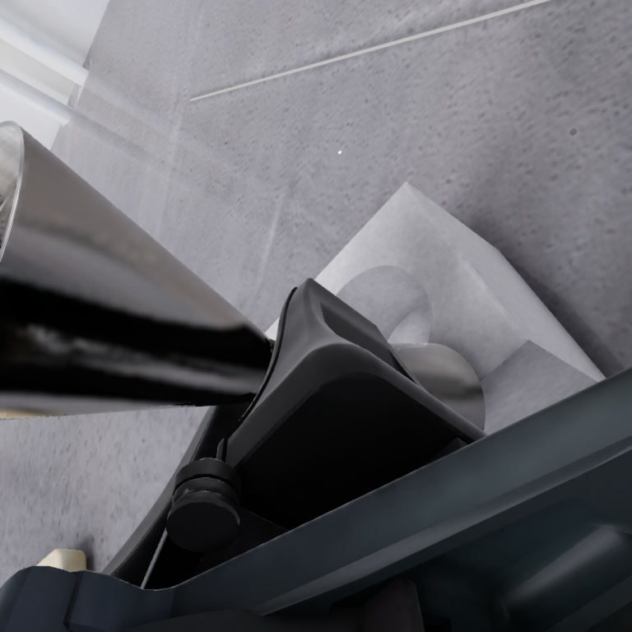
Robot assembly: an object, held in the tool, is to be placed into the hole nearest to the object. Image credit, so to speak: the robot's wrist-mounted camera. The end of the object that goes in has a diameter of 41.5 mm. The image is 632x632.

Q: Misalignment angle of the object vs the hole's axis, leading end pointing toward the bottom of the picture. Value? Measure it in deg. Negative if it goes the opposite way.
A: -1
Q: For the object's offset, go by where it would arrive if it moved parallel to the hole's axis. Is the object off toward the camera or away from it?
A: toward
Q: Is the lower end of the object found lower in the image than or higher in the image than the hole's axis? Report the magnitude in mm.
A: lower, 16.7 mm
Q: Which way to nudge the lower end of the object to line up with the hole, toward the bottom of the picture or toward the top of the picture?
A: up
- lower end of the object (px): (414, 421)
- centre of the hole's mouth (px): (368, 335)
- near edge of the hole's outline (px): (423, 355)
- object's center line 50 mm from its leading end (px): (268, 373)
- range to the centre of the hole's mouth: 19.7 cm
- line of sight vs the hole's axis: 45°
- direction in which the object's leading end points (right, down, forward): [0.70, 0.30, 0.65]
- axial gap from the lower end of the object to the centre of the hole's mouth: 2.6 mm
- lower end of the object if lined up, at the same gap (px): (362, 332)
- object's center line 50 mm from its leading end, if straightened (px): (270, 368)
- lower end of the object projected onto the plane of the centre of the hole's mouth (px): (420, 423)
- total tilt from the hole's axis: 1°
